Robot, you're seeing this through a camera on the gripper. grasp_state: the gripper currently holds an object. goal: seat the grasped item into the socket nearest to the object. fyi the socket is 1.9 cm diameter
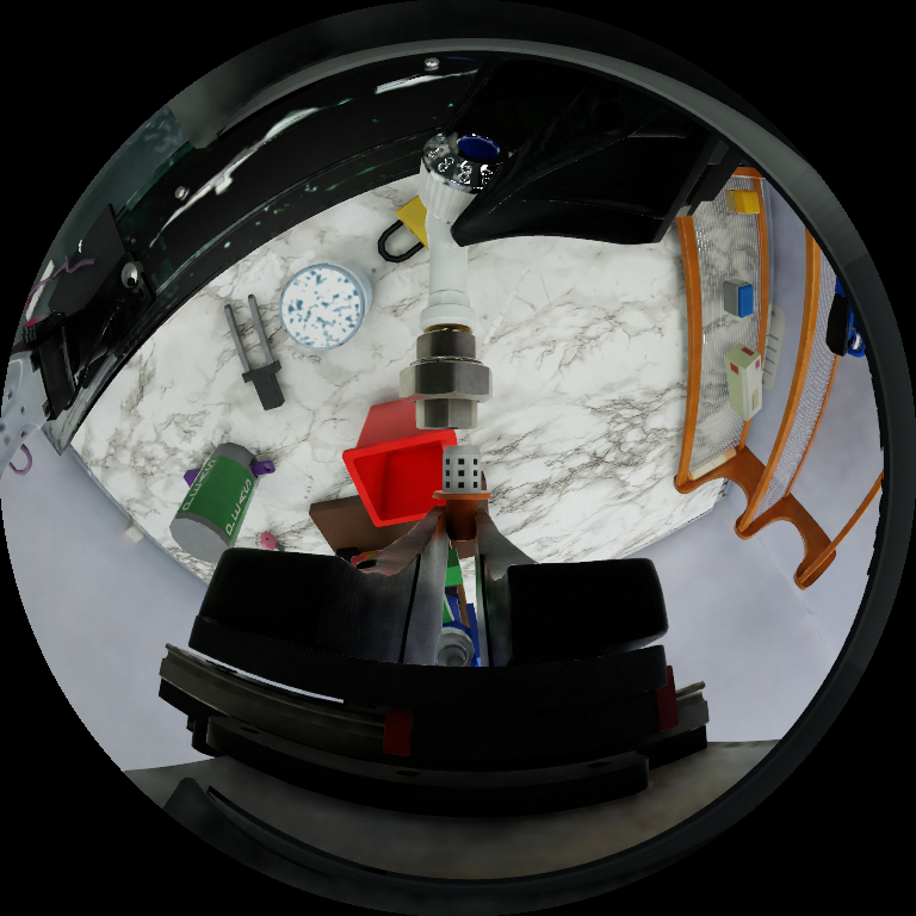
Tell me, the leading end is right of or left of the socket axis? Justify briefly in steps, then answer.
Leading end at (462, 446), socket at (447, 429)
Gap along the axis ≈ 7.9 mm
Pushed straight in, it lands at (462, 429)
Its miss has a component of 15.0 px right
Scale that way ≈ 2.22 px/mm
Offset = 15.0 / 2.22 = 6.8 mm
So: Right
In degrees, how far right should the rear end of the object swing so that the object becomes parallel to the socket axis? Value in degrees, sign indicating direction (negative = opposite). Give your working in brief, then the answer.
Leading end at (462, 446)
30 mm back along its center line: (462, 512)
If it were straight, that would be at (462, 511)
The difference has a component of 0.7 px left
At about 2.18 px/mm, that's 0.7 / 2.18 = 0.3 mm
Its rear end leans asin(0.3 / 30) = 1° that way, so its leading end points right
So: +1
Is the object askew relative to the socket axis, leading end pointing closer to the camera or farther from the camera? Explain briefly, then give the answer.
If it were straight, the object would be seen about 93° from end-on
It's seen about 86° from end-on
Its rear end leans 93 - 86 = 7° closer to the camera, so its leading end points farther from the camera
So: Farther
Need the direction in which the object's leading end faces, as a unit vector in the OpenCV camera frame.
[0.00, -1.00, 0.03]
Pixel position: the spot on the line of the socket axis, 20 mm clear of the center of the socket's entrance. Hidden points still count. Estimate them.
(447, 473)
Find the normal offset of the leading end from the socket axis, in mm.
6.8 mm
